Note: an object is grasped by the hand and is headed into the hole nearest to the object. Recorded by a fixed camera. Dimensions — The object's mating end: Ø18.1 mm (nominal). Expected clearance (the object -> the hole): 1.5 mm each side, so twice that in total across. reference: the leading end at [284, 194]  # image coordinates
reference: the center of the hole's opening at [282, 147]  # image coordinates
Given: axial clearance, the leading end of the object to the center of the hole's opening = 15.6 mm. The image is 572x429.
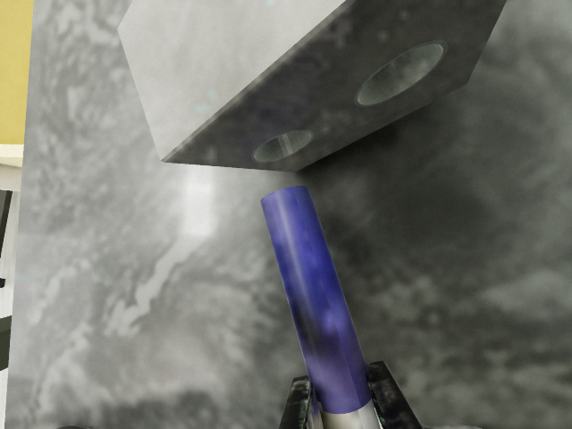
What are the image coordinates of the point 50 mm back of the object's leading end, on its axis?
[333, 345]
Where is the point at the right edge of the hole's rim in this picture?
[311, 136]
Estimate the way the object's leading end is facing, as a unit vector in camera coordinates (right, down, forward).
[-0.30, -0.93, 0.21]
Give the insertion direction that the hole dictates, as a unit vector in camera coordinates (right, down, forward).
[-0.34, -0.94, 0.06]
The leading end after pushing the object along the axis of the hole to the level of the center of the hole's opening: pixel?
[269, 153]
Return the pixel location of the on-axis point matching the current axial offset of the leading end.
[298, 189]
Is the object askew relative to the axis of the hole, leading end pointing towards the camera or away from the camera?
away
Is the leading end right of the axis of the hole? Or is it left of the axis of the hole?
left
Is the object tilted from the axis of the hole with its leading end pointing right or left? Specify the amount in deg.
right, 2°
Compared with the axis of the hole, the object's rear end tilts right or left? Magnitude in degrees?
left, 2°
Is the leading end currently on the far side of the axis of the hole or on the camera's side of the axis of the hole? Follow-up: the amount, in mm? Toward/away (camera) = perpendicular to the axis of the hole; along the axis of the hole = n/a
far side, 0.9 mm
